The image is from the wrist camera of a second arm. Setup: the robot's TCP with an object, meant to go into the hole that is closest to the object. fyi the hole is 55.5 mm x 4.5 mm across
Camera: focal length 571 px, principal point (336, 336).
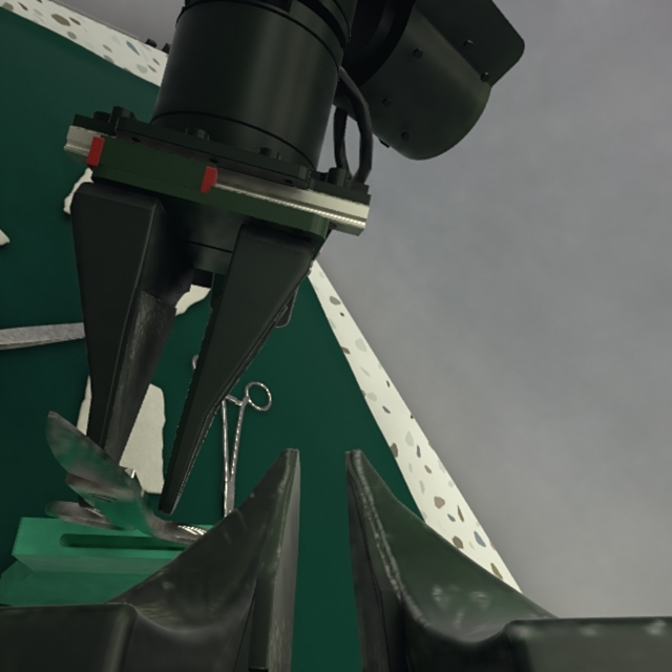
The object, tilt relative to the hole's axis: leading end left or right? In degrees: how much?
Right, 1°
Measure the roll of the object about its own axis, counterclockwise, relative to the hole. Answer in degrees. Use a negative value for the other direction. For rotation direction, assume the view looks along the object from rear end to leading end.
-8
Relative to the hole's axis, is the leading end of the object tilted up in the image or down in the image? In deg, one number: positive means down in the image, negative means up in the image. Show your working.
Leading end at (142, 529)
50 mm back along its center line: (128, 511)
If it were straight, that would be at (136, 490)
The difference has a component of 21.7 px down in the image
At about 4.09 px/mm, that's 21.7 / 4.09 = 5.3 mm
Its rear end leans asin(5.3 / 50) = 6° that way, so its leading end points up in the image
Answer: -6
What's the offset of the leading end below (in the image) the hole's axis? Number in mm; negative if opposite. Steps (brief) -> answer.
Leading end at (142, 529), hole at (143, 543)
Gap along the axis ≈ 20.5 mm
Pushed straight in, it lands at (143, 541)
Its miss has a component of 1.8 px up in the image
Scale that way ≈ 2.98 px/mm
Offset = 1.8 / 2.98 = 0.6 mm
Answer: -0.6
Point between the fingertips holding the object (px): (132, 506)
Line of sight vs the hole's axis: 10°
